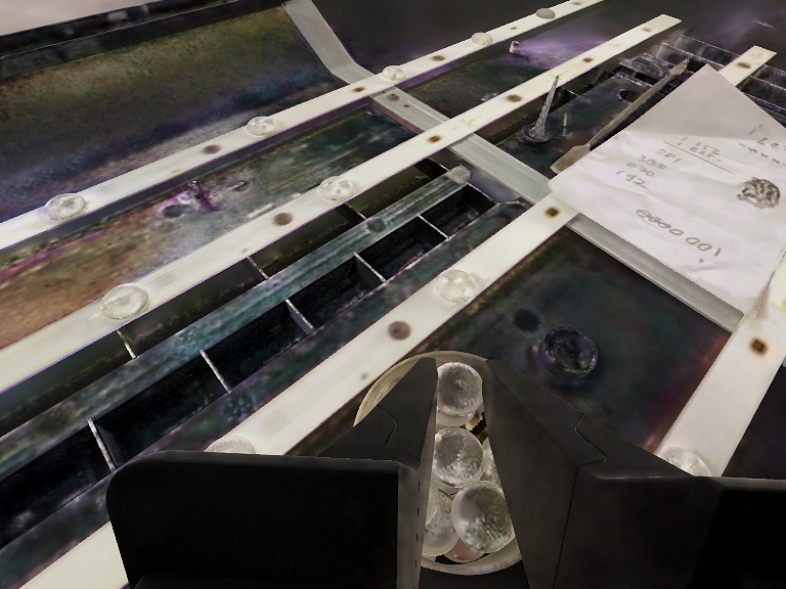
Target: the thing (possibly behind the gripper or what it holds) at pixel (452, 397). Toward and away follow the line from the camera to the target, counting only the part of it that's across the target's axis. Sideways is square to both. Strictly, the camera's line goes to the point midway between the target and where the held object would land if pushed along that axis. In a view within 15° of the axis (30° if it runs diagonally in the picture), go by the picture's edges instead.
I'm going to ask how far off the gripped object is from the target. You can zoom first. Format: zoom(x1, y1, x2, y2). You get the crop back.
zoom(400, 340, 510, 450)
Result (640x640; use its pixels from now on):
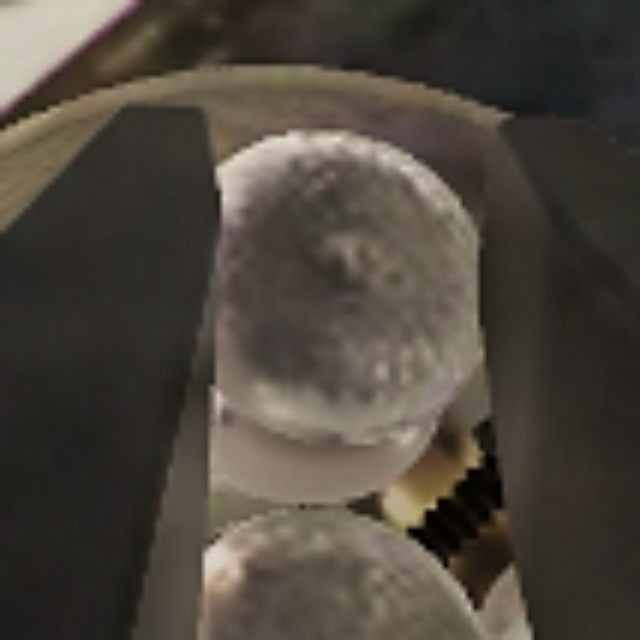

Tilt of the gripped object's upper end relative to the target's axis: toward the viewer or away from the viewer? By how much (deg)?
6 deg toward

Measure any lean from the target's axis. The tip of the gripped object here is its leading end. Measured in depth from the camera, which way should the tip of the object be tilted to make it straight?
Toward the camera

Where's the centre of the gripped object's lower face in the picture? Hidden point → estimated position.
[327, 288]

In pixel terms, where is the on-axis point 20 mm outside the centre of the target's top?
[379, 169]

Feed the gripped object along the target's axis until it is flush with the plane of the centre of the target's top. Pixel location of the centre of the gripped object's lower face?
[307, 333]

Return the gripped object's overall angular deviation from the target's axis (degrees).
6
